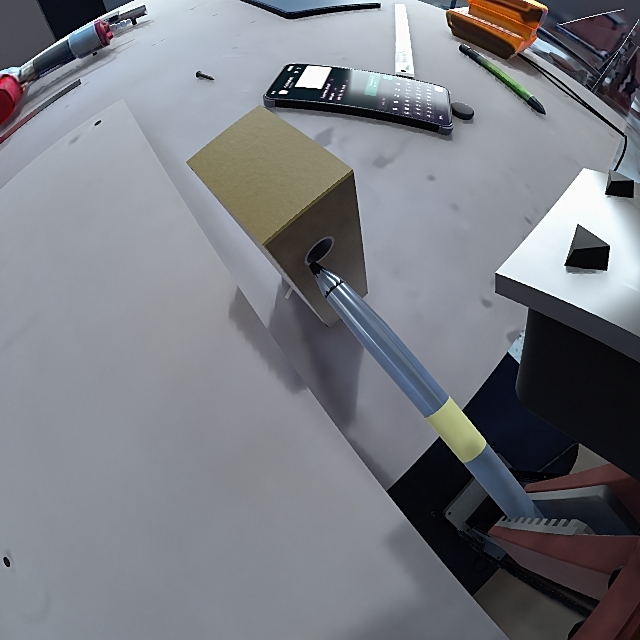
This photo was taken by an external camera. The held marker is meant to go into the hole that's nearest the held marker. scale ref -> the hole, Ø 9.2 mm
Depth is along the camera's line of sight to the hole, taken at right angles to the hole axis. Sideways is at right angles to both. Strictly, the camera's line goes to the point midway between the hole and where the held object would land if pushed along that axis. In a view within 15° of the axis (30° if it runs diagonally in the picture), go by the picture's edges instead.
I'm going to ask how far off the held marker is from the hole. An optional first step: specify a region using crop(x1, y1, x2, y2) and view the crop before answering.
crop(240, 180, 390, 330)
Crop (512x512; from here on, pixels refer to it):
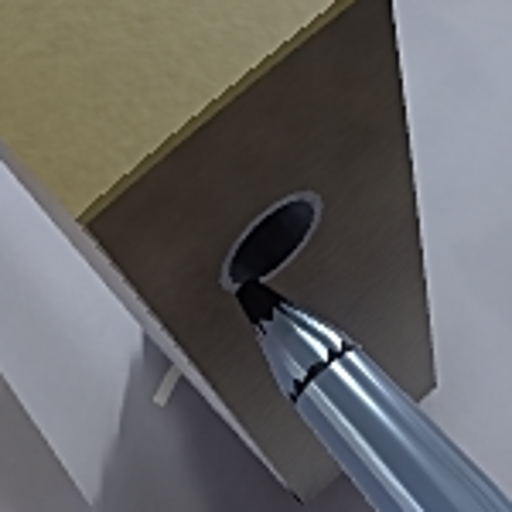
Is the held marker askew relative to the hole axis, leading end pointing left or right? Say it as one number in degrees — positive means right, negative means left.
+2
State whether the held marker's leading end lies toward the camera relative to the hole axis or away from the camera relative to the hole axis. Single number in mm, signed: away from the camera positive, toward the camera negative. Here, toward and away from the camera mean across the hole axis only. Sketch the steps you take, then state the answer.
Leading end at (245, 287), hole at (272, 242)
Gap along the axis ≈ 2.0 mm
Pushed straight in, it lands at (229, 271)
Its miss has a component of 9.4 px toward the camera
Scale that way ≈ 4.96 px/mm
Offset = 9.4 / 4.96 = 1.9 mm
=> -1.9
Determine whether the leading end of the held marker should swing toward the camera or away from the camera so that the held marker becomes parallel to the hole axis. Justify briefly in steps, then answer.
Leading end at (245, 287)
20 mm back along its center line: (408, 469)
If it were straight, that would be at (412, 462)
The difference has a component of 3.6 px away from the camera
At about 2.5 px/mm, that's 3.6 / 2.5 = 1.4 mm
Its back end leans asin(1.4 / 20) = 4° that way, so its leading end points toward the camera
=> Away
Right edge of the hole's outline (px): (312, 203)
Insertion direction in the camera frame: [-0.65, -0.72, 0.26]
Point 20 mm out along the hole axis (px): (437, 410)
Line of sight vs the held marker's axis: 71°
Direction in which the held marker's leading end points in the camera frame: [-0.64, -0.74, 0.19]
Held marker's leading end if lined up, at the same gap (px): (287, 258)
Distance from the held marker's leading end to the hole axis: 4.6 mm
